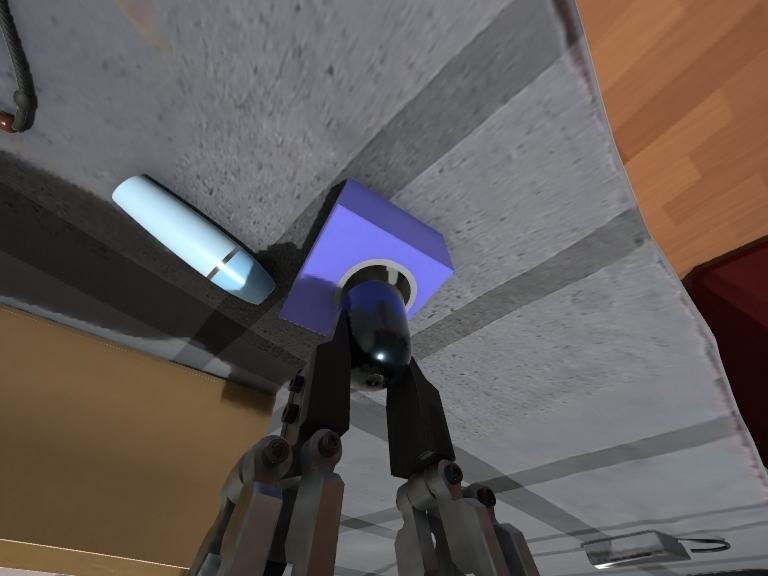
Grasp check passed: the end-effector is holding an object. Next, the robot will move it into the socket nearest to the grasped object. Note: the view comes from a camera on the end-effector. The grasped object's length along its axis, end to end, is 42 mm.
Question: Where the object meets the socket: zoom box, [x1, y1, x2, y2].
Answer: [260, 210, 460, 410]
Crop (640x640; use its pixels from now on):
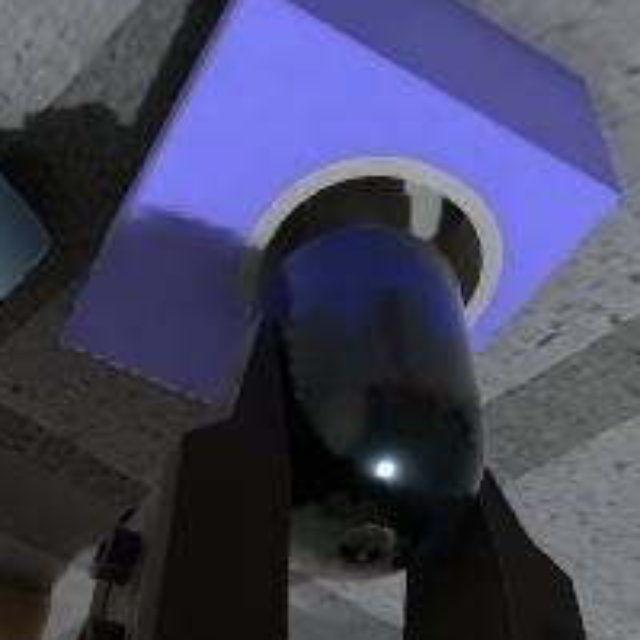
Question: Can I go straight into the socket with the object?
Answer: No. Tilt the object's rear end 6° left, pivoting on its leading end. Move the object 1.8 mm right and 1.8 mm closer to the camera. Then guide it straight in.
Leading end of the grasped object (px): (353, 316)
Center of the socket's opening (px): (368, 278)
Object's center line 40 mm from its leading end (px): (366, 533)
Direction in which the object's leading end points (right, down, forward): [-0.08, -0.61, 0.79]
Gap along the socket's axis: 7.8 mm
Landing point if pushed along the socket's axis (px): (356, 285)
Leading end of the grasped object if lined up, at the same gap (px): (365, 309)
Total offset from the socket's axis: 2.6 mm
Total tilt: 6°
